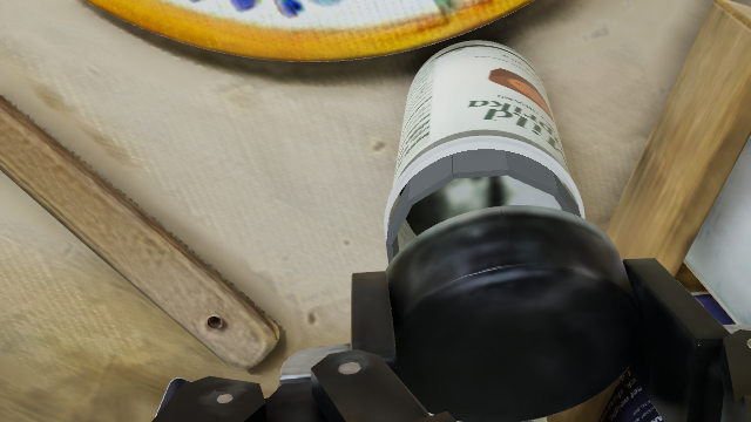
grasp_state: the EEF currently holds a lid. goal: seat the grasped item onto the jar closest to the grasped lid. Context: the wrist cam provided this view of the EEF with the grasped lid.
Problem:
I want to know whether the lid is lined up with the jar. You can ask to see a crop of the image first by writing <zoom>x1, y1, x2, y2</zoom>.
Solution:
<zoom>310, 2, 730, 422</zoom>
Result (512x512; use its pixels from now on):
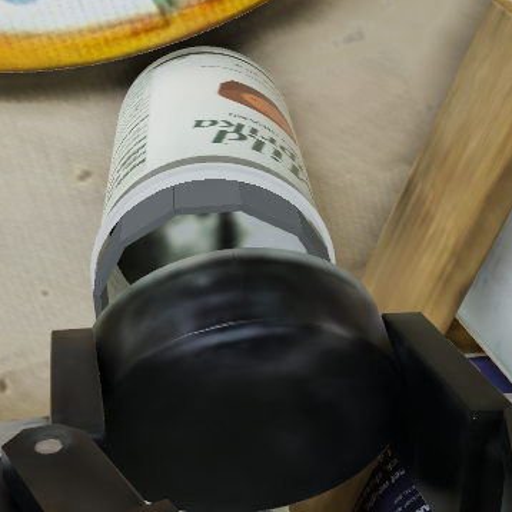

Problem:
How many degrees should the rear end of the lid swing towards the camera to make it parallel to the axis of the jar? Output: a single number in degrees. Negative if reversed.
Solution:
17

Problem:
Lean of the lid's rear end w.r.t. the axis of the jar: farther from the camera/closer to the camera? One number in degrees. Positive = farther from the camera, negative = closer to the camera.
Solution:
17
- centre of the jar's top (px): (214, 315)
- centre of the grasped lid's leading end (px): (231, 355)
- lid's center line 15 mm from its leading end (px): (246, 425)
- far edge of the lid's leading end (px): (234, 443)
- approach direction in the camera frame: [0.08, -0.45, 0.89]
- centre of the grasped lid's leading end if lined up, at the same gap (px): (217, 355)
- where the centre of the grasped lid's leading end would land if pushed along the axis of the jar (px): (227, 315)
